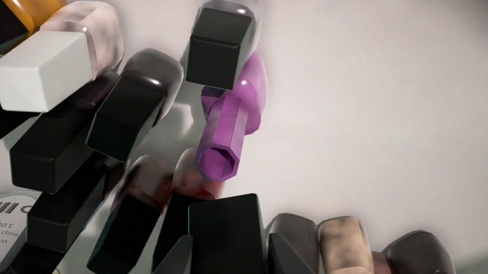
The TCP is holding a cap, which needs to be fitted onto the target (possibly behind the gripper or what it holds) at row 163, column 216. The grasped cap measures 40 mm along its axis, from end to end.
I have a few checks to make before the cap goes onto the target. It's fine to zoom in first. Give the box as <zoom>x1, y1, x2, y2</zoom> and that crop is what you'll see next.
<zoom>130, 44, 360, 274</zoom>
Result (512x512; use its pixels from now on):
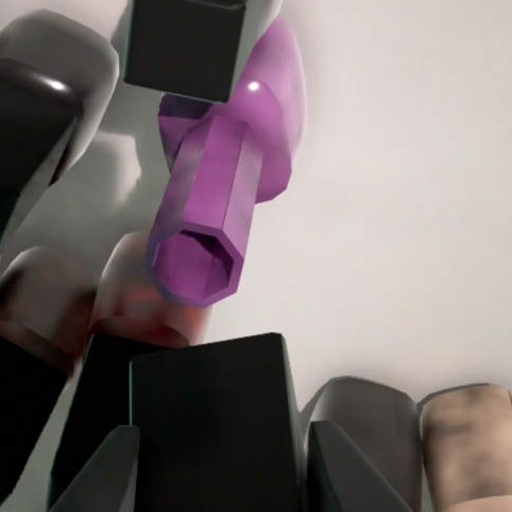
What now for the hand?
Swing the cap's back end 9° left and 4° away from the camera, pivoting on its leading end. Move the cap 7.7 mm left and 5.2 mm towards the camera. Then guide it straight on.
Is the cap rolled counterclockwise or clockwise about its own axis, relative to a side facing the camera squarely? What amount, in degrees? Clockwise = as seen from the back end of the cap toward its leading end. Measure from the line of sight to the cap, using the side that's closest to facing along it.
7° counterclockwise
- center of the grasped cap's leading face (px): (219, 405)
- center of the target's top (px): (192, 265)
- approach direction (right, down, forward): [0.09, -0.48, 0.87]
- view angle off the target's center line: 34°
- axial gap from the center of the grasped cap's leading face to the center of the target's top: 22.3 mm
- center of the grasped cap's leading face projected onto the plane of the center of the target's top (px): (237, 305)
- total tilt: 9°
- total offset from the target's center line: 9.3 mm
